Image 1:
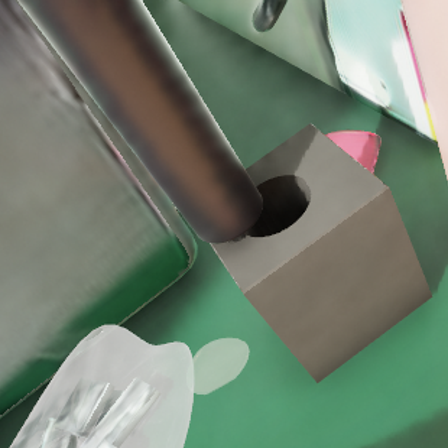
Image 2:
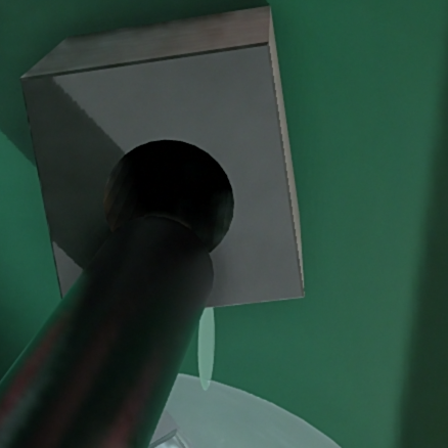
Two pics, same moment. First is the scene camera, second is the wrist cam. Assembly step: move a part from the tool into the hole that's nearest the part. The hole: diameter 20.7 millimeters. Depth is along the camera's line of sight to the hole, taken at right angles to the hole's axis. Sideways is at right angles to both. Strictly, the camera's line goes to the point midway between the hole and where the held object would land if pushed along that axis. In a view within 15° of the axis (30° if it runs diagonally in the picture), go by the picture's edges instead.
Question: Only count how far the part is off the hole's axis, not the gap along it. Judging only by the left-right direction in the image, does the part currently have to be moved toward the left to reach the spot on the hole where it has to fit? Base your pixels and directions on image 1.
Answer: No

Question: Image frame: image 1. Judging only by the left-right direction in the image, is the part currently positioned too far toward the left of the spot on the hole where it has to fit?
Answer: Yes

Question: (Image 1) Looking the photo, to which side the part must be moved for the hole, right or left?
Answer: Right

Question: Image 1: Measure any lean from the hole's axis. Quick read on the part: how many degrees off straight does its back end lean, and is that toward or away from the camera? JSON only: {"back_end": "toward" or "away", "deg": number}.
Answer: {"back_end": "away", "deg": 5}

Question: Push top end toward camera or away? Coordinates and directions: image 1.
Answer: toward
